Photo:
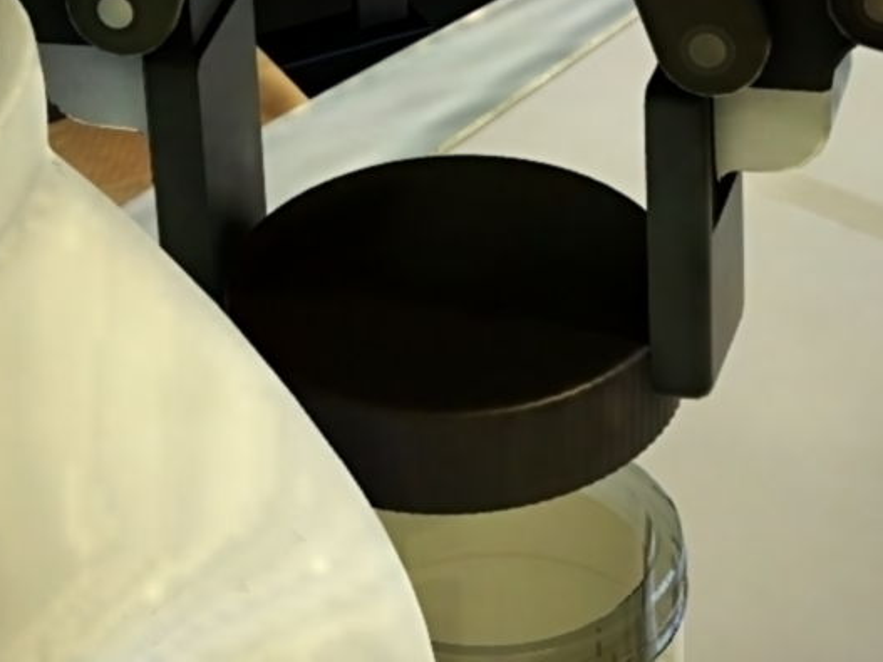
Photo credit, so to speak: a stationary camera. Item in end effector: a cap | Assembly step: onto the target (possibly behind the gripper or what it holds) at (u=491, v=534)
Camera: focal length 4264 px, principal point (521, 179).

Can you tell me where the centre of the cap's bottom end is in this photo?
(456, 374)

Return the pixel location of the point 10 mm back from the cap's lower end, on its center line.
(452, 300)

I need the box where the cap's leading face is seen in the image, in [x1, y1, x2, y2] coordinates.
[225, 243, 686, 516]

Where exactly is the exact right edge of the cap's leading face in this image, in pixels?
(687, 364)

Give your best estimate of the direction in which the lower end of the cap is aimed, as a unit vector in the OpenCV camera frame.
[0.03, 0.83, 0.55]

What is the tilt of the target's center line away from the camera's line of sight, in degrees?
51.9°

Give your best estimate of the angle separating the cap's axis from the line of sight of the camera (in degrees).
53.9°

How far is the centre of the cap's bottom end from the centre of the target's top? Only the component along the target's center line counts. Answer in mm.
31 mm

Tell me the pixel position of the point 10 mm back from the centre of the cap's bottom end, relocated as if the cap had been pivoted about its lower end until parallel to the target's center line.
(453, 300)

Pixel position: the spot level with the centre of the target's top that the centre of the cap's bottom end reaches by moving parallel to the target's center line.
(463, 592)

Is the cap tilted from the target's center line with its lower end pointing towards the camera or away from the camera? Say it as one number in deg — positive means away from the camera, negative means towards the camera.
+0.2

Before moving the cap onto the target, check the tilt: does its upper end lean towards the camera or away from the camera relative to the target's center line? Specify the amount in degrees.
Towards, 0.2°

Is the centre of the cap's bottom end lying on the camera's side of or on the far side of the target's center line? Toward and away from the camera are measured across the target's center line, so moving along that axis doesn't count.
Camera's side

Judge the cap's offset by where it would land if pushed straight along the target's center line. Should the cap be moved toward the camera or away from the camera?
away from the camera
